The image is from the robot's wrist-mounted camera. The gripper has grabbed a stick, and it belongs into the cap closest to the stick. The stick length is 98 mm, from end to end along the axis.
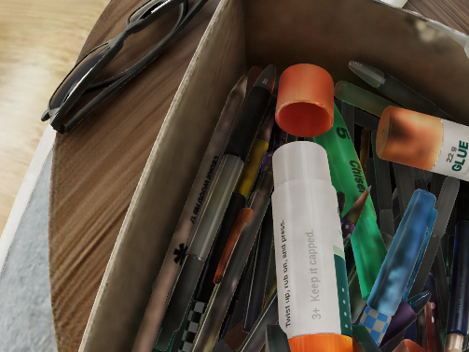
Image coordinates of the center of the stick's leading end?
x=299, y=157
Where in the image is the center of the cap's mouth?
x=304, y=119
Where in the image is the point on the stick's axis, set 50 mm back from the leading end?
x=310, y=265
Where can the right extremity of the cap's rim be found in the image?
x=331, y=122
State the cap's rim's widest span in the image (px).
54 px
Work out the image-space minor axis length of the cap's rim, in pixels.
34 px
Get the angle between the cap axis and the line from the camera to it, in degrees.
49°
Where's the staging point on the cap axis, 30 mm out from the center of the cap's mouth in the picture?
x=300, y=173
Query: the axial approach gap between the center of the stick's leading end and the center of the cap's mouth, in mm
21.6 mm
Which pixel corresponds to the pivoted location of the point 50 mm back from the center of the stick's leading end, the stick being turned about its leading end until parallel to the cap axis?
x=290, y=265
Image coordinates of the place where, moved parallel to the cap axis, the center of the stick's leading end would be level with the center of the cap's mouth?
x=302, y=119
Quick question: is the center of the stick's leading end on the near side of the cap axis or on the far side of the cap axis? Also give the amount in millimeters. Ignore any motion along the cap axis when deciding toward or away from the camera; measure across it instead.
Far side, 0.1 mm
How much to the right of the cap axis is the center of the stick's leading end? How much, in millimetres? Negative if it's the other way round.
-0.8
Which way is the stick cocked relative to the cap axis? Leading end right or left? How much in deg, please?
Left, 9°
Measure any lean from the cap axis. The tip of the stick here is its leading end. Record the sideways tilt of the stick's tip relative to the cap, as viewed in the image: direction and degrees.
Left, 9°
